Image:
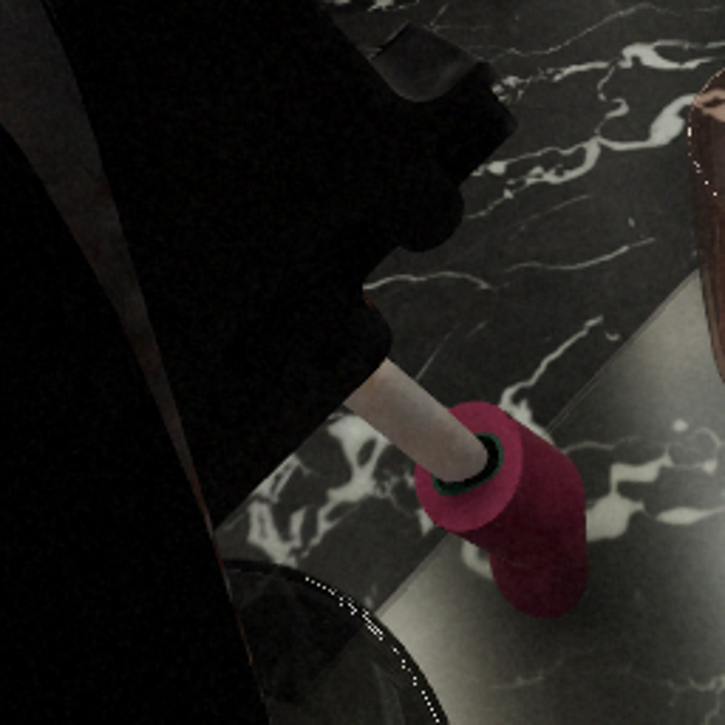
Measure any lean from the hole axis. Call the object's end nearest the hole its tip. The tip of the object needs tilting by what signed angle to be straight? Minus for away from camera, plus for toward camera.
-6°

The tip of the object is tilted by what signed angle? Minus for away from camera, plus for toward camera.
+6°

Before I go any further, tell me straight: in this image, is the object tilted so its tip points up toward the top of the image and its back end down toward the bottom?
No

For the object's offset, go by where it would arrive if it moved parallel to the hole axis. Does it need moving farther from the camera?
Yes.

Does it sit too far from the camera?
No.
